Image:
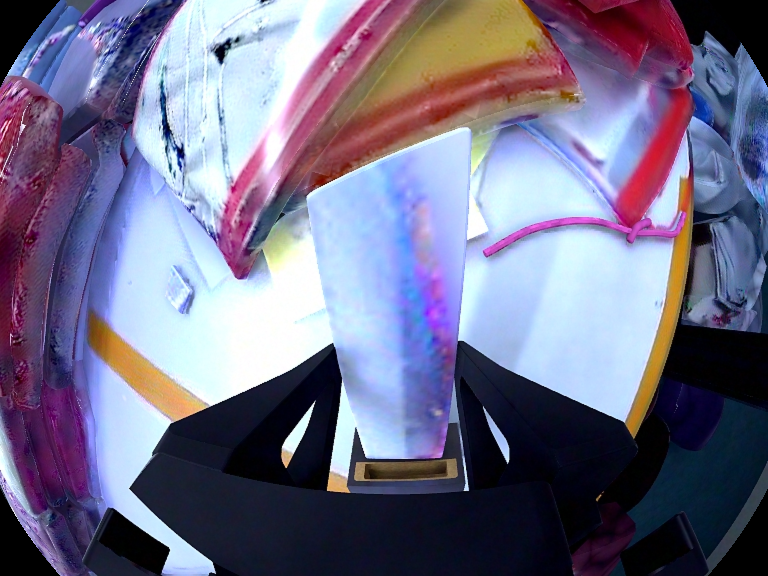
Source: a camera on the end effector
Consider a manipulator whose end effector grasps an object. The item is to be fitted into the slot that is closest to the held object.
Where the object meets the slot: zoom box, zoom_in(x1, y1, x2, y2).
zoom_in(110, 116, 570, 576)
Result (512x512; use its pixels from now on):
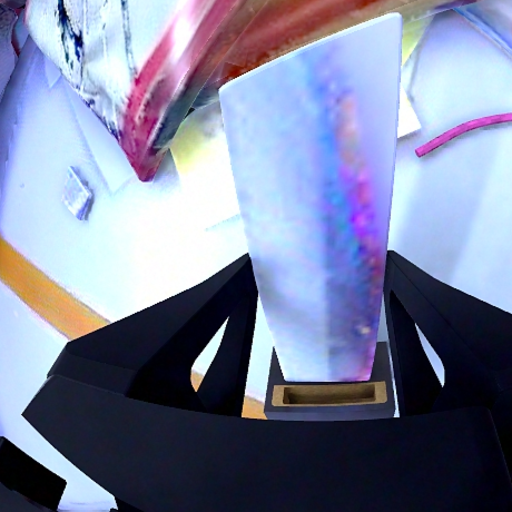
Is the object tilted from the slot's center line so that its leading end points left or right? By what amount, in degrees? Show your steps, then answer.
Leading end at (327, 376)
50 mm back along its center line: (327, 315)
If it were straight, that would be at (317, 316)
The difference has a component of 9.7 px right
At about 2.55 px/mm, that's 9.7 / 2.55 = 3.8 mm
Its rear end leans asin(3.8 / 50) = 4° that way, so its leading end points left
Answer: left, 4°
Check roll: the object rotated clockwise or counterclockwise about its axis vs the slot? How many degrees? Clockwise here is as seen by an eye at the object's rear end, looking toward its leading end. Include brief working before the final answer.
Across its leading end, its midline runs from (284, 376) to (369, 375)
Matched to the slot, that would run from (284, 376) to (369, 375)
So it's rolled about 0°
Answer: 0°
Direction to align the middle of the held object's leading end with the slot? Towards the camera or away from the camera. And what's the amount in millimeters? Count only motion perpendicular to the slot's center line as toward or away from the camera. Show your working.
Leading end at (327, 376), slot at (328, 395)
Gap along the axis ≈ 8.3 mm
Pushed straight in, it lands at (328, 384)
Its miss has a component of 11.1 px away from the camera
Scale that way ≈ 1.64 px/mm
Offset = 11.1 / 1.64 = 6.8 mm
Answer: towards, 6.8 mm
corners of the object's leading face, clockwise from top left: (285, 370), (368, 370), (369, 381), (284, 381)
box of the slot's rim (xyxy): [282, 384, 376, 404]
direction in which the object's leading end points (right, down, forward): [0.05, 0.88, 0.48]
